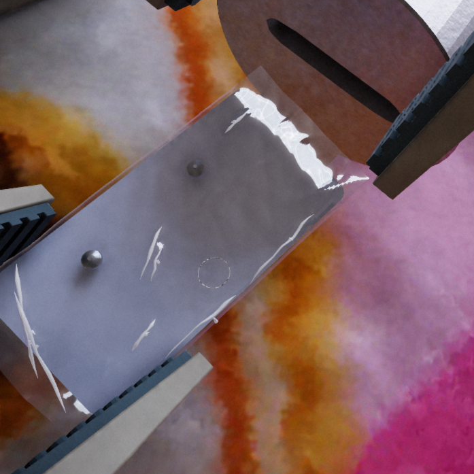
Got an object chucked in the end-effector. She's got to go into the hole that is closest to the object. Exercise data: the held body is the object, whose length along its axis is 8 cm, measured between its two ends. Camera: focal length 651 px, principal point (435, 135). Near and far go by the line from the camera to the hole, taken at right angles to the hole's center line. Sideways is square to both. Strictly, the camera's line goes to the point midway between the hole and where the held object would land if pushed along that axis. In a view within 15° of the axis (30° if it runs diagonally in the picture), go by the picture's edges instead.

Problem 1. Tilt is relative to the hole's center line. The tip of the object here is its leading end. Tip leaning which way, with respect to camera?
Toward the camera.
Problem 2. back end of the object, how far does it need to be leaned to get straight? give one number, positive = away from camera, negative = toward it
-13°
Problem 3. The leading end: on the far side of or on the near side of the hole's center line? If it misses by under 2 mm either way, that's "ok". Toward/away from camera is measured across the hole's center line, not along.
Far side
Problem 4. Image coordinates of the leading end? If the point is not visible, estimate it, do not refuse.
(315, 121)
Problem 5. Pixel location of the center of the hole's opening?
(334, 72)
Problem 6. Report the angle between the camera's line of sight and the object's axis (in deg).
73
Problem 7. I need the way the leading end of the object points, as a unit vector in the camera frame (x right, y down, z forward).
[0.67, -0.63, 0.40]
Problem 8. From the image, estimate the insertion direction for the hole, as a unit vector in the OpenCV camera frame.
[0.45, -0.68, 0.58]
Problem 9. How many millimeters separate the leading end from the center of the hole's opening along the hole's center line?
7.8 mm
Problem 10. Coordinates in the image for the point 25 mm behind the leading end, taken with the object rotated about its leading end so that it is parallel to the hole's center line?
(252, 197)
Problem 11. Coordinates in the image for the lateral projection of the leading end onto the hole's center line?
(316, 93)
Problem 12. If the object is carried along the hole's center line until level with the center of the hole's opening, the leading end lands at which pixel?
(332, 101)
